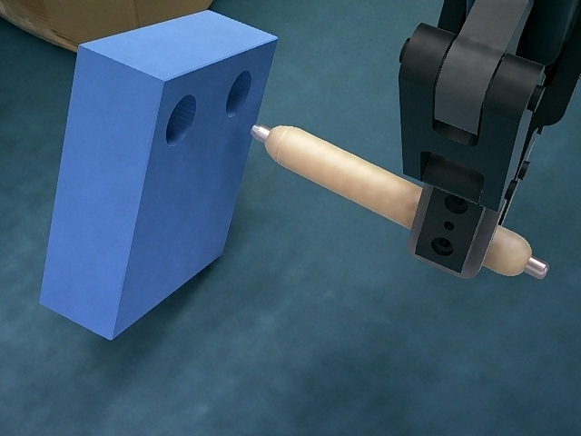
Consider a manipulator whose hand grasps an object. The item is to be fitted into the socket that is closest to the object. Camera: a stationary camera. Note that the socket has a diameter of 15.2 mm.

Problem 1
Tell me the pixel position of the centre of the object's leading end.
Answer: [252, 128]

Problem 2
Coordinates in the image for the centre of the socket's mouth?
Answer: [238, 93]

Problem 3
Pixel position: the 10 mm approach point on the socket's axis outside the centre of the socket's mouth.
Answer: [267, 105]

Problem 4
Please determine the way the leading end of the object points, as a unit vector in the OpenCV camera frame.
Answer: [-0.87, -0.44, 0.21]

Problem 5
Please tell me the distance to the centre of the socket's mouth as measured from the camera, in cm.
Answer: 27.5 cm

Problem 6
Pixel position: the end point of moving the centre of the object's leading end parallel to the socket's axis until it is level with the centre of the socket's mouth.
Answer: [234, 121]

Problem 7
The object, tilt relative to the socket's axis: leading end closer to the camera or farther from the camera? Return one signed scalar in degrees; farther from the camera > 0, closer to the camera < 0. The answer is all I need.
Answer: -2.8

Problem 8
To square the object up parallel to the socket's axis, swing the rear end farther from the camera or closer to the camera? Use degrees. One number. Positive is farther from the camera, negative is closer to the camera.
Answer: -2.8

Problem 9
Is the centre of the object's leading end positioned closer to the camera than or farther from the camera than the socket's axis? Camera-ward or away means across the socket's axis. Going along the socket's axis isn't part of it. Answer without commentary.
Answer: Farther

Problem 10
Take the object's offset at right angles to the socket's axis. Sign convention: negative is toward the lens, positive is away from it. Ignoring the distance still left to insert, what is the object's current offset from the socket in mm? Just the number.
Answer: 6

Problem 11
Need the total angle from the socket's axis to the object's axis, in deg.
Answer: 4.0
